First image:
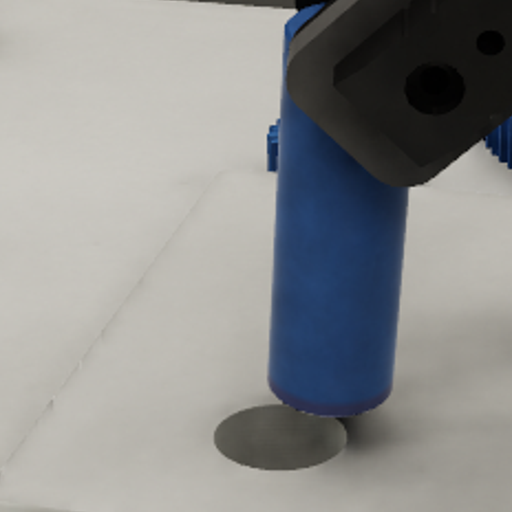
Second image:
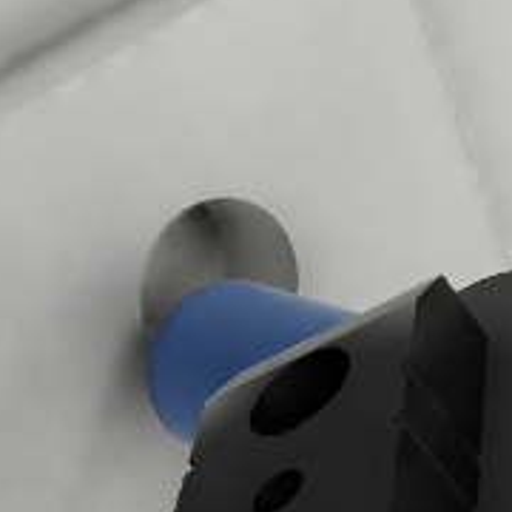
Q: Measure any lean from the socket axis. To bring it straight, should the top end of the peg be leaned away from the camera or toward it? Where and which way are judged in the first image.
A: Lean it 6 degrees away from the camera.
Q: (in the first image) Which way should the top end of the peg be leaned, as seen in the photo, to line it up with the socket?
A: Left
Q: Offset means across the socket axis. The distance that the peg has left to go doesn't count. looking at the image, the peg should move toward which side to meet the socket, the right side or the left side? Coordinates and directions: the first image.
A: the left side
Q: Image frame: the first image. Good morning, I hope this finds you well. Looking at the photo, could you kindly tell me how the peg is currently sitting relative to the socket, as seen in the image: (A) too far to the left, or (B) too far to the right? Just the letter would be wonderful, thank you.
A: B
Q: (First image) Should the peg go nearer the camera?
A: Yes
